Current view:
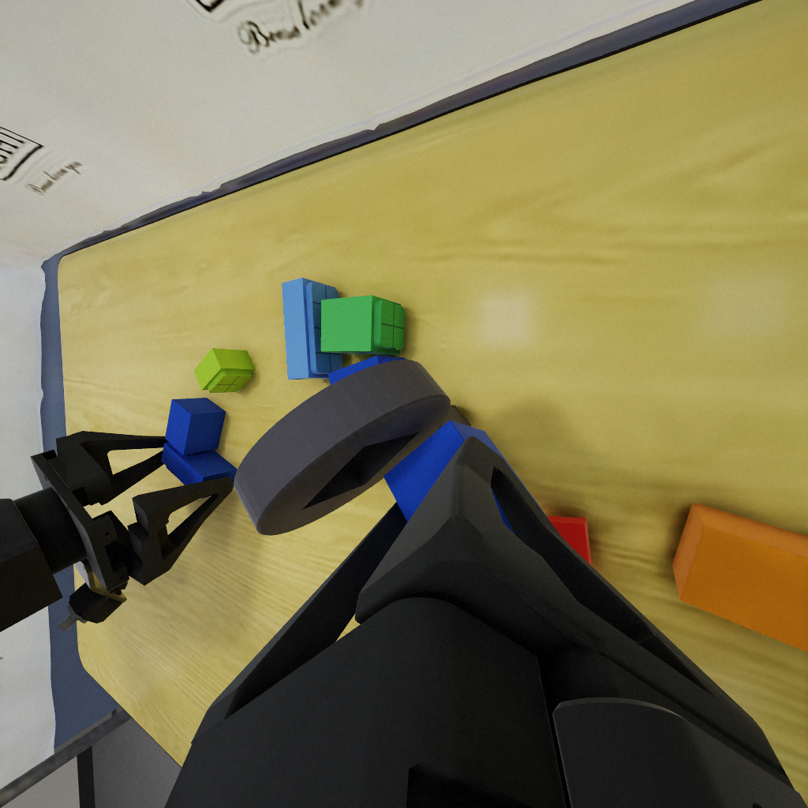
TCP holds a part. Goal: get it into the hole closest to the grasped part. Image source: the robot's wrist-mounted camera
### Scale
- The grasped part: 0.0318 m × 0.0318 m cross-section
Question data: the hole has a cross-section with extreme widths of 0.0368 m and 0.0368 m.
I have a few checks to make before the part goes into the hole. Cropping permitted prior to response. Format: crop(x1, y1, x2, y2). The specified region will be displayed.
crop(260, 250, 660, 650)
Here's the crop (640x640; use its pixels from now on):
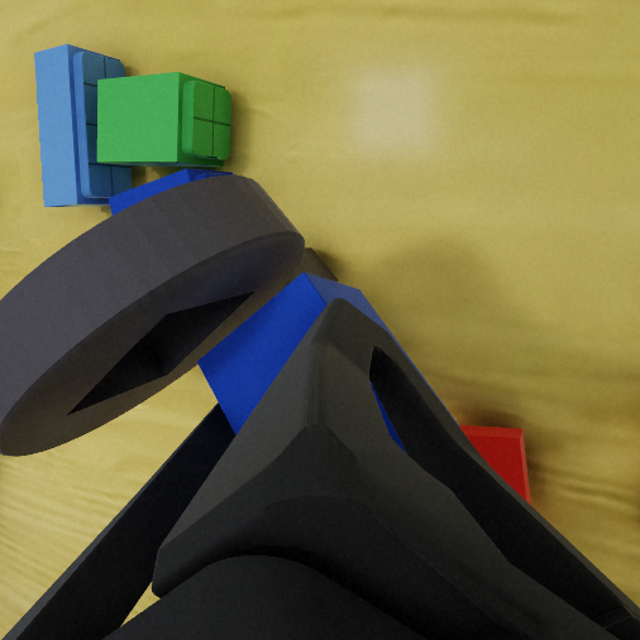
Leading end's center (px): (282, 323)
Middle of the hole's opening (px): (166, 349)
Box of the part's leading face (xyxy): [195, 271, 359, 363]
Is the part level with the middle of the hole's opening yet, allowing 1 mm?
No
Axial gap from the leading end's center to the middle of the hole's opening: 11.1 mm
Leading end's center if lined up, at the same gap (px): (193, 389)
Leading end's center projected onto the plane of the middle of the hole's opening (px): (254, 286)
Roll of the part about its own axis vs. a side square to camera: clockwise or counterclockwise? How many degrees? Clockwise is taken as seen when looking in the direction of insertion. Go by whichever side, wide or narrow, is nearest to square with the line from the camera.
21° counterclockwise
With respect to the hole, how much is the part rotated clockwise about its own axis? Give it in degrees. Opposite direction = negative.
7
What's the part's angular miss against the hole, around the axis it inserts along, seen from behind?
7 degrees clockwise
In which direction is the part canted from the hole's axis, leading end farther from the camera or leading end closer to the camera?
Farther
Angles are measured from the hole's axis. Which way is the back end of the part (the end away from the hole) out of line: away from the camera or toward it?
Toward it
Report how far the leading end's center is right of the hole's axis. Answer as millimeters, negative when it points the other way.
25.4
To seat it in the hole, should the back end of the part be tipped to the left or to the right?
right
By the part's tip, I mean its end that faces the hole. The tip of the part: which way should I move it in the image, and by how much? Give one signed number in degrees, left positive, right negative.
6°
